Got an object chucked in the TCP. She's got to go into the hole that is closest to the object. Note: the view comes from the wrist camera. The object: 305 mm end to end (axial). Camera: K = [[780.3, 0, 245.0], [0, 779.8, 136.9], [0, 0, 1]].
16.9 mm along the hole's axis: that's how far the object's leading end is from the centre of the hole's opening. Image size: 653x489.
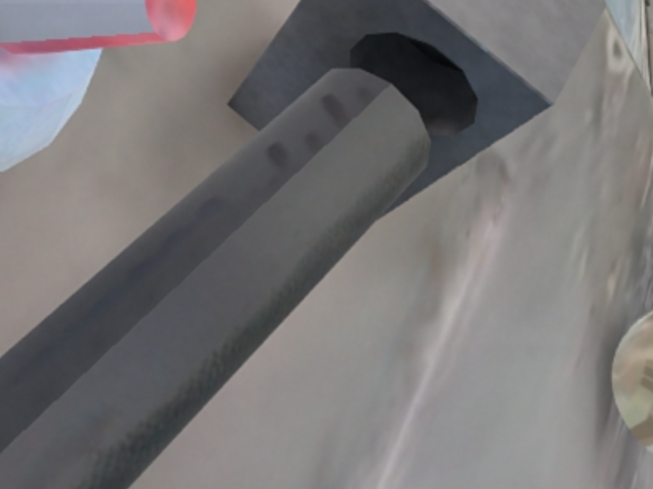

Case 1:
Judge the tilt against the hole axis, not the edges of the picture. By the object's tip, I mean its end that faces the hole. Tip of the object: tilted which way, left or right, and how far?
7° to the right
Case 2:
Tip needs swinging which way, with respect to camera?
Toward the camera.
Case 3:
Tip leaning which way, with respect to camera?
Away from the camera.
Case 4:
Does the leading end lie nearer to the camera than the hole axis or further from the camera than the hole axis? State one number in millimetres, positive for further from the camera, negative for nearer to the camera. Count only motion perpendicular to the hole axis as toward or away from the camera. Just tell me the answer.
2.9
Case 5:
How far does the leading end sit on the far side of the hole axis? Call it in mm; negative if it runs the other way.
2.9
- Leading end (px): (371, 122)
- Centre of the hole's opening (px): (411, 85)
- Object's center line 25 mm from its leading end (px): (320, 173)
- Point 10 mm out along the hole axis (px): (395, 107)
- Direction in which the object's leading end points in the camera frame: [0.63, -0.55, 0.55]
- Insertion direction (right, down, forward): [0.54, -0.66, 0.52]
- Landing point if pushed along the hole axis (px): (398, 85)
